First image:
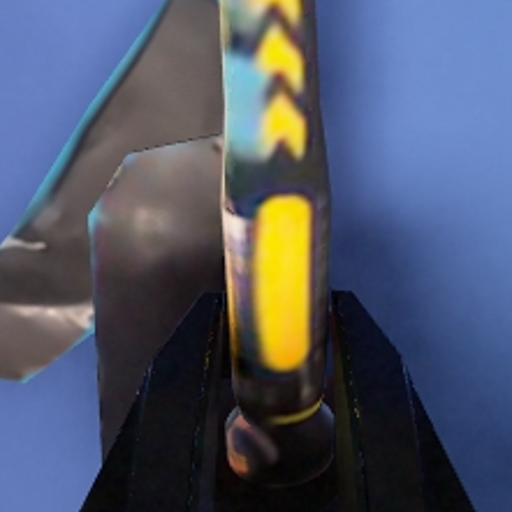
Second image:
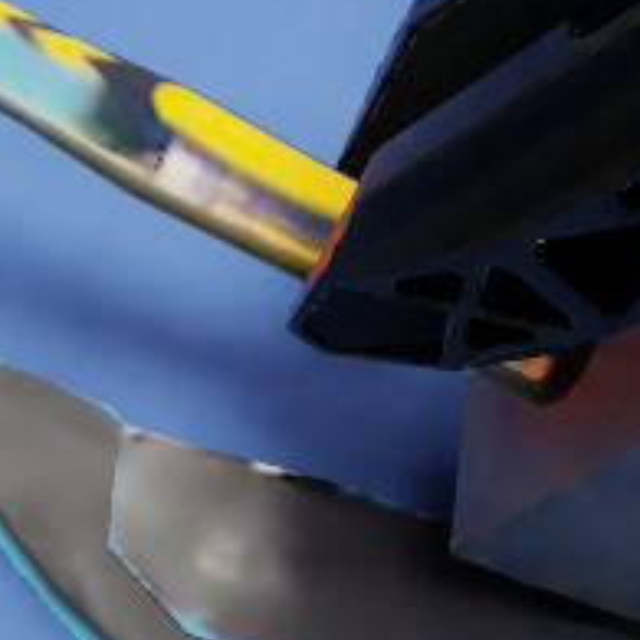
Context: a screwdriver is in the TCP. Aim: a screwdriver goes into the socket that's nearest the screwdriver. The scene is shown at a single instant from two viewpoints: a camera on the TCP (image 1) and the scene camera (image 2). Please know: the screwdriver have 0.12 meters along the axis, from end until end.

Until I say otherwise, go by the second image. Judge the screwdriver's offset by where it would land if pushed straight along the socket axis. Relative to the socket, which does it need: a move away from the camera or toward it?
toward
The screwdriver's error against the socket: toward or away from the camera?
Away
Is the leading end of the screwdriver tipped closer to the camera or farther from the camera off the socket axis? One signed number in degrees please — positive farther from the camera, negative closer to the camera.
-2
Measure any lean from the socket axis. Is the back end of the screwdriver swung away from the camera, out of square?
Yes
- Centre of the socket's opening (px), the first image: (281, 471)
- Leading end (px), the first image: (280, 452)
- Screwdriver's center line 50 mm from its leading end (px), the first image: (274, 217)
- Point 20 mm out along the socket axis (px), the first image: (276, 389)
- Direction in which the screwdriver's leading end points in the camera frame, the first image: [0.00, 0.91, 0.42]
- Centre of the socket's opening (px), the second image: (559, 329)
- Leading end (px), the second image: (538, 336)
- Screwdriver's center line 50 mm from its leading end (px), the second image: (190, 158)
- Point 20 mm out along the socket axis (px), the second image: (431, 263)
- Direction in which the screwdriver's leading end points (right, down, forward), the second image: [0.84, 0.48, 0.26]
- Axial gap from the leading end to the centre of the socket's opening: 1.2 mm
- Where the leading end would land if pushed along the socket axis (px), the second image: (545, 339)
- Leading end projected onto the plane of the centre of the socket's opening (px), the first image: (281, 457)
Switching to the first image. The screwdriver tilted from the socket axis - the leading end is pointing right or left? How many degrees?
Left, 1 degree
